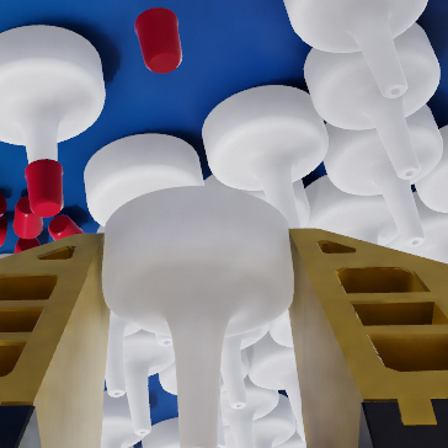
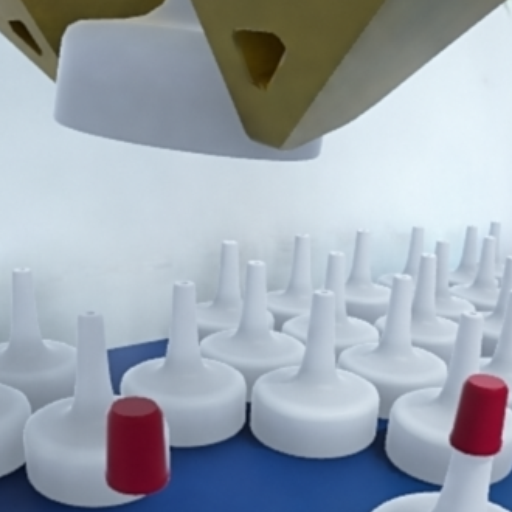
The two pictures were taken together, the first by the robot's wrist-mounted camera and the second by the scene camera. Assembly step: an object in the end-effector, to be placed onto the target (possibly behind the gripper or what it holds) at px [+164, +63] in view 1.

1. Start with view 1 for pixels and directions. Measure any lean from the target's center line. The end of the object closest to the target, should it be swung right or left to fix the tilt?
It should be swung left.
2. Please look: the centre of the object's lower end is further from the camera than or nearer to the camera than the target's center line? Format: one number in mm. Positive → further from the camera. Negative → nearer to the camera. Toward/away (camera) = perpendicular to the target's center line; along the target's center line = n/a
8
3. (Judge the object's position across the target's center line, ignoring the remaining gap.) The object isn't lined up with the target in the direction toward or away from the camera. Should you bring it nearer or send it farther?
Nearer
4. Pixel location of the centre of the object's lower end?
[197, 237]
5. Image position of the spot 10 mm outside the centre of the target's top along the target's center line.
[172, 104]
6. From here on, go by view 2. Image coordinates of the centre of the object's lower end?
[187, 131]
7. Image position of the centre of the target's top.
[134, 405]
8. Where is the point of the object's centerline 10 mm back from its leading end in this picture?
[200, 48]
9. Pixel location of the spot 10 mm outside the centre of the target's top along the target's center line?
[132, 328]
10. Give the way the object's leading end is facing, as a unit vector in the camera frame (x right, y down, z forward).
[-0.18, 0.92, 0.36]
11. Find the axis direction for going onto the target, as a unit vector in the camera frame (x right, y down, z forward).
[-0.05, 0.96, 0.27]
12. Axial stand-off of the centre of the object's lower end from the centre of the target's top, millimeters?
33 mm
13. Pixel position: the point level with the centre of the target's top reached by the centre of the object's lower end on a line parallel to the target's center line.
[182, 388]
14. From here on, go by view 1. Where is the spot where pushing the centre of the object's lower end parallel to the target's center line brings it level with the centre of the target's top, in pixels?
[167, 90]
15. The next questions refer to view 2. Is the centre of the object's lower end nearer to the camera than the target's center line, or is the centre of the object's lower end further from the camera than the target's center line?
Further
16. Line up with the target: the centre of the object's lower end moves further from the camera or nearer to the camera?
Nearer
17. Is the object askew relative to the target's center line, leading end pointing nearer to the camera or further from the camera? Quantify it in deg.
7° further
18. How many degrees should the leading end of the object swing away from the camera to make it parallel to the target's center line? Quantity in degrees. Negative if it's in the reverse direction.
-7
